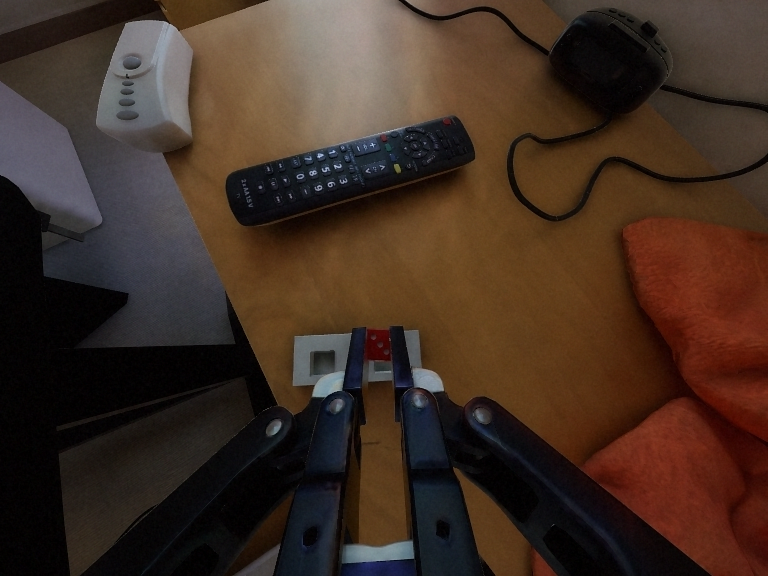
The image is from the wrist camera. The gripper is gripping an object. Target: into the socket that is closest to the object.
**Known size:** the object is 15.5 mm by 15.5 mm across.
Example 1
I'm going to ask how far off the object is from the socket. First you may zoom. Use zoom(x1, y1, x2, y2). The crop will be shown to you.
zoom(320, 290, 430, 400)
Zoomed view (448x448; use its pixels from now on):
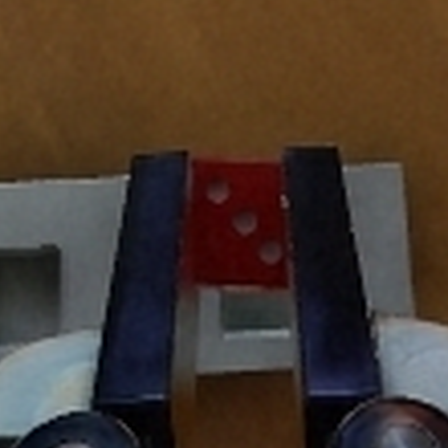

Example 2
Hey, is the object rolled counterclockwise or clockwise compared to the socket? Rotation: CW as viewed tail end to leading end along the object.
clockwise

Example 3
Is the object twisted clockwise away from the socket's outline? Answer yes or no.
Yes

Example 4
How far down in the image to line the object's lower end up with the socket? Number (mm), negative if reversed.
10

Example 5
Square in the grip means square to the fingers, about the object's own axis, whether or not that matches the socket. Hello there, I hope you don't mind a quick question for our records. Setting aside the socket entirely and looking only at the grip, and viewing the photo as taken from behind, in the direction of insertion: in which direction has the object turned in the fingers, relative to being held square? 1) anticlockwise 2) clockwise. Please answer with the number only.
2

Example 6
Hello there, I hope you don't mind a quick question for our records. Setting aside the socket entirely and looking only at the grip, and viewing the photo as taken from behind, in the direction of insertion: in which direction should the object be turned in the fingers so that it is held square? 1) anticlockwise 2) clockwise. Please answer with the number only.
1

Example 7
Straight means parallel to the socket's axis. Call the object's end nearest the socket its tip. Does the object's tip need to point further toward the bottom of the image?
No

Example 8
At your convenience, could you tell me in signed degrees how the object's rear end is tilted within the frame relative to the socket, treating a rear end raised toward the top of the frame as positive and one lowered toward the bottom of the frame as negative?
+9°

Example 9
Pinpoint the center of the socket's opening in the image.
(267, 285)

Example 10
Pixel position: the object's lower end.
(248, 233)

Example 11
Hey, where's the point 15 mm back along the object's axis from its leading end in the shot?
(244, 220)

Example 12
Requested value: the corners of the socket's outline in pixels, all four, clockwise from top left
(216, 237), (313, 232), (319, 335), (220, 340)

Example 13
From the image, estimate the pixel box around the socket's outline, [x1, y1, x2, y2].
[216, 232, 319, 340]

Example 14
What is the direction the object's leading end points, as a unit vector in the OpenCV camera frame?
[0.02, 0.36, 0.93]

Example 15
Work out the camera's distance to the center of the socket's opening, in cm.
16.6 cm

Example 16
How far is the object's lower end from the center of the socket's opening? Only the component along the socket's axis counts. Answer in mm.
Can't tell exactly when looking along the axis: about 20 to 38 mm. A side view would settle it.

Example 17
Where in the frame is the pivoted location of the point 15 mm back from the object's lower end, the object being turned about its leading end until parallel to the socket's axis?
(250, 238)

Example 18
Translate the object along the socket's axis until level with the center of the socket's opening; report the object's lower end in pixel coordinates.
(245, 225)
